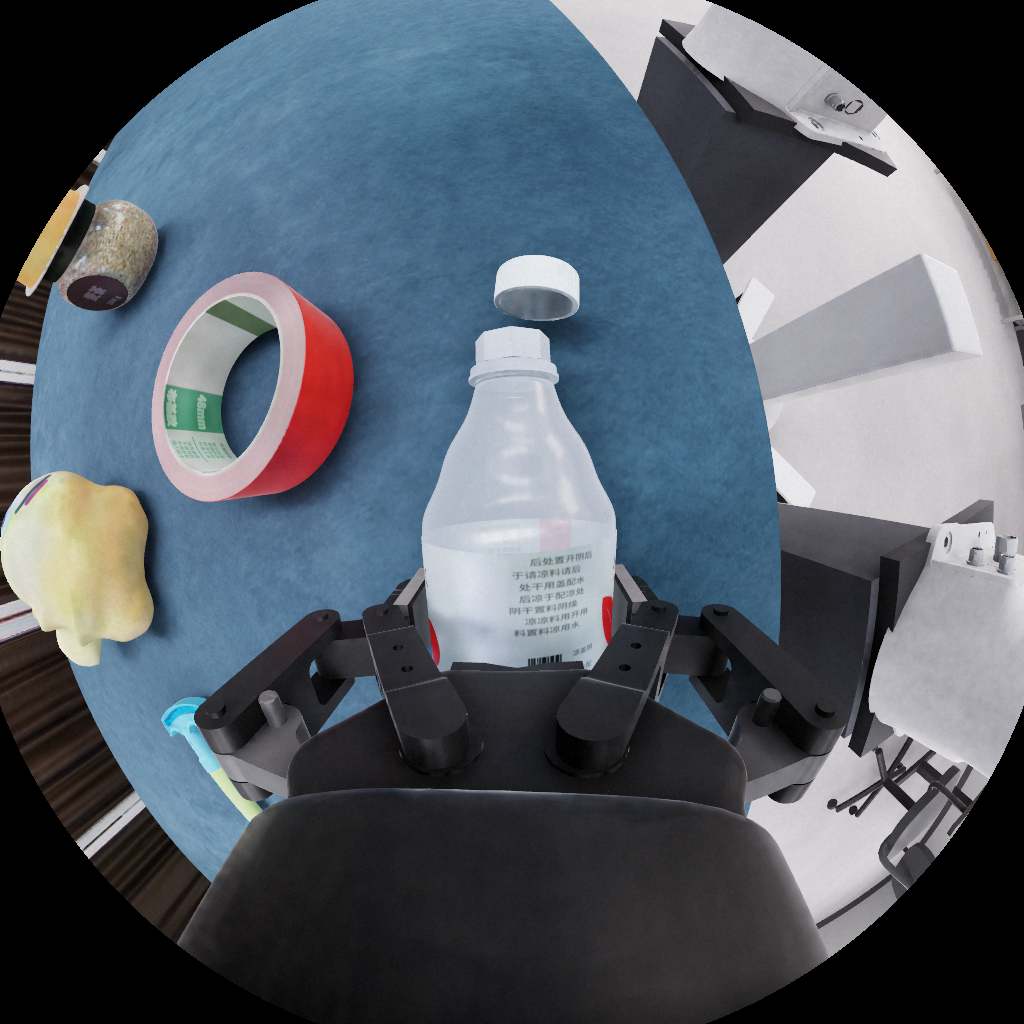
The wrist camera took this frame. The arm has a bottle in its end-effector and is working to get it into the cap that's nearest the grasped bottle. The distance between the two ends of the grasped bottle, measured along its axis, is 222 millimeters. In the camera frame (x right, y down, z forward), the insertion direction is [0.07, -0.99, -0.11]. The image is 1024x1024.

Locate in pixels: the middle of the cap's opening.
[536, 304]

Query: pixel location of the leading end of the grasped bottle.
[512, 339]

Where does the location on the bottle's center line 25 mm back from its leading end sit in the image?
[514, 405]

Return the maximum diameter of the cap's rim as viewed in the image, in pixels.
75

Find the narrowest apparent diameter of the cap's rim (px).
31

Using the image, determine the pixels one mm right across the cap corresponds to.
2.7

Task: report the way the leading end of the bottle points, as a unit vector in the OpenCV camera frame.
[-0.03, -0.99, -0.11]

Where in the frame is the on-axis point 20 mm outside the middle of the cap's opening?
[533, 353]

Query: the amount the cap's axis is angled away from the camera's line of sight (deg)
65

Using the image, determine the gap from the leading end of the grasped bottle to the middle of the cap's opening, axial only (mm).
15

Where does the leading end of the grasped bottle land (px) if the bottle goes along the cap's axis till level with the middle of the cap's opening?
[515, 302]

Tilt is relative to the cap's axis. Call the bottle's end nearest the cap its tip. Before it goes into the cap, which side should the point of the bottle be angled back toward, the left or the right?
It should be angled back toward the right.

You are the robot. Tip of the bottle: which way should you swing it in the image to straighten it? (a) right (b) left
a

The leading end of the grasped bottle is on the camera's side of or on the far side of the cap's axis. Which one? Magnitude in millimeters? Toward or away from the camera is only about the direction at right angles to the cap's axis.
1 mm to the camera's side

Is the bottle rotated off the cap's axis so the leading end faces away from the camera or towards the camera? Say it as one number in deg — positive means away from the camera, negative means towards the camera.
0
